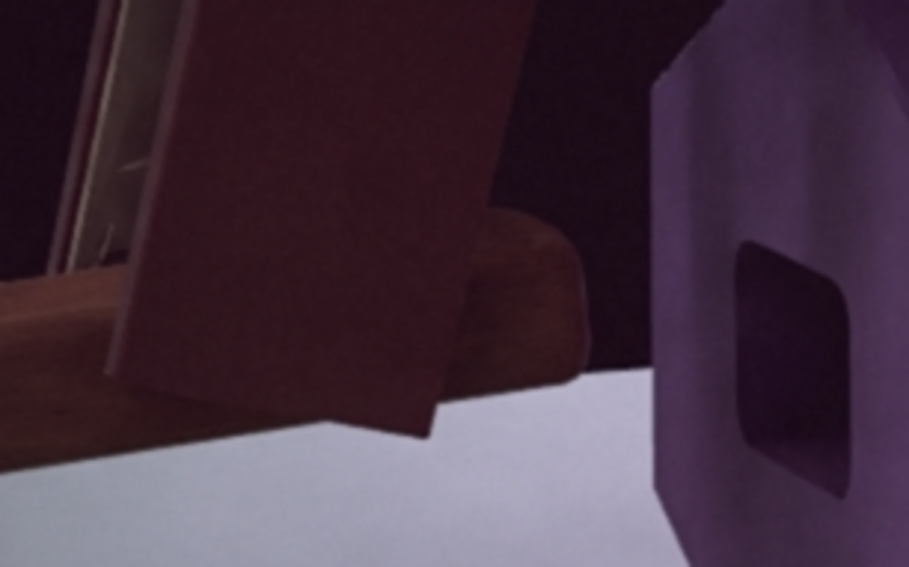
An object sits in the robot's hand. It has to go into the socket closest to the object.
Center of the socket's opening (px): (791, 366)
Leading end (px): (572, 287)
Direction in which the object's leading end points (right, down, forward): [0.91, -0.18, 0.37]
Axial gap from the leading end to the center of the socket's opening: 14.9 mm
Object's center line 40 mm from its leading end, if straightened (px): (57, 327)
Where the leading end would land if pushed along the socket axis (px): (748, 274)
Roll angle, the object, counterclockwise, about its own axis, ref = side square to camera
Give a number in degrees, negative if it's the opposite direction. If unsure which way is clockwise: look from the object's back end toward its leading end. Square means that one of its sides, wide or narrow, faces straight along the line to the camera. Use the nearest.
-15
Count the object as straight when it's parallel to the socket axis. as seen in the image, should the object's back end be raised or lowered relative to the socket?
it should be raised.
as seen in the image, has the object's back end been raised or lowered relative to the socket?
it's been lowered.
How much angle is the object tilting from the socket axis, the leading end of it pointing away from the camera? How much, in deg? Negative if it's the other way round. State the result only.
-3
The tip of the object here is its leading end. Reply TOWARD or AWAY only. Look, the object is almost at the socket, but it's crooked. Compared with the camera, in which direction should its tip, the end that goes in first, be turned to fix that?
AWAY
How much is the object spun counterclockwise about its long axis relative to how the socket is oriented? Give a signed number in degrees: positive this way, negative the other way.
-1
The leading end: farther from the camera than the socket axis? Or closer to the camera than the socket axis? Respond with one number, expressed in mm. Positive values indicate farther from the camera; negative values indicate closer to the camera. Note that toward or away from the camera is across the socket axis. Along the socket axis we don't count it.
7.1
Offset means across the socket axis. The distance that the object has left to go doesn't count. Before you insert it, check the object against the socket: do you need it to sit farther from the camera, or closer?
Closer
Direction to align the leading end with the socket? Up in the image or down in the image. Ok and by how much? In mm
Down, 7.5 mm
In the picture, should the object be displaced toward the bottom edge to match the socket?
Yes
